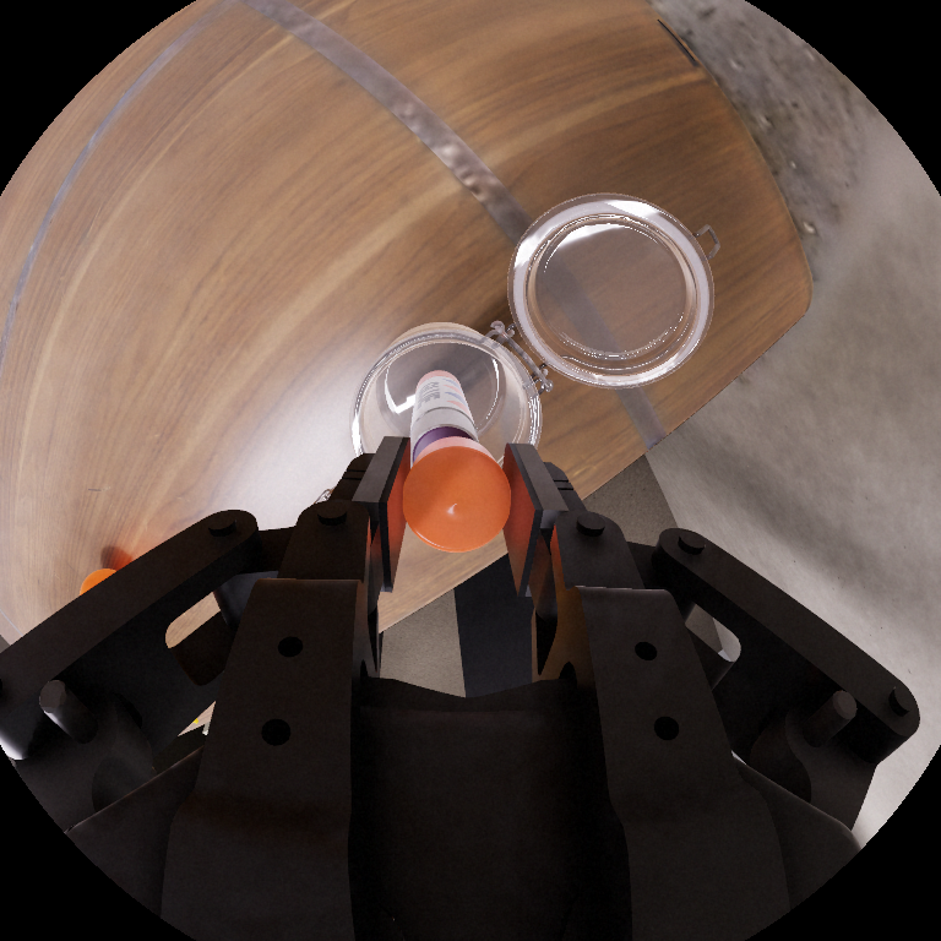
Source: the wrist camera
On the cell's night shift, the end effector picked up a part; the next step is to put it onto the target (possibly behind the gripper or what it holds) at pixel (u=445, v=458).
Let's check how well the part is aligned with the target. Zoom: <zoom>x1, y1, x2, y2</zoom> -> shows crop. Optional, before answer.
<zoom>340, 350, 530, 540</zoom>
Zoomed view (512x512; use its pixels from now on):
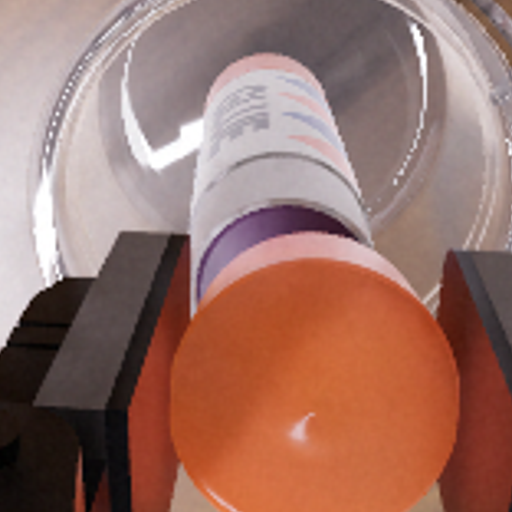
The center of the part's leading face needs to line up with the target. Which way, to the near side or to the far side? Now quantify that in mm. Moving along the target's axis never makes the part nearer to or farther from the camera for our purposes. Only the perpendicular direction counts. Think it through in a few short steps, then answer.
Leading end at [309, 353], target at [284, 291]
Gap along the axis ≈ 16.6 mm
Pushed straight on, it lands at [300, 294]
Its miss has a component of 4.3 px to the far side
Scale that way ≈ 7.2 px/mm
Offset = 4.3 / 7.2 = 0.6 mm
Answer: near side, 0.6 mm
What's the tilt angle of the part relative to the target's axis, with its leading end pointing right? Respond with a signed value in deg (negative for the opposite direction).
1
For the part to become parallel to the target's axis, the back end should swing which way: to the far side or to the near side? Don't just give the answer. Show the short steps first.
Leading end at [309, 353]
20 mm back along its center line: [313, 396]
If it were straight, that would be at [323, 448]
The difference has a component of 48.5 px to the near side
At about 9.08 px/mm, that's 48.5 / 9.08 = 5.3 mm
Its back end leans asin(5.3 / 20) = 15° that way, so its leading end points to the far side
Answer: far side
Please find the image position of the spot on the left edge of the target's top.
[187, 304]
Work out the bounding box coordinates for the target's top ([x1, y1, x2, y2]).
[187, 198, 382, 377]
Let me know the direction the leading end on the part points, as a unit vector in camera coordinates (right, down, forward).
[-0.06, -0.17, 0.98]
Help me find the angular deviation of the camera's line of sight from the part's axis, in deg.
12°
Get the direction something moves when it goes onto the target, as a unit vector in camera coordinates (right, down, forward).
[-0.10, -0.43, 0.90]
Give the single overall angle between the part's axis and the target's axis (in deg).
16°
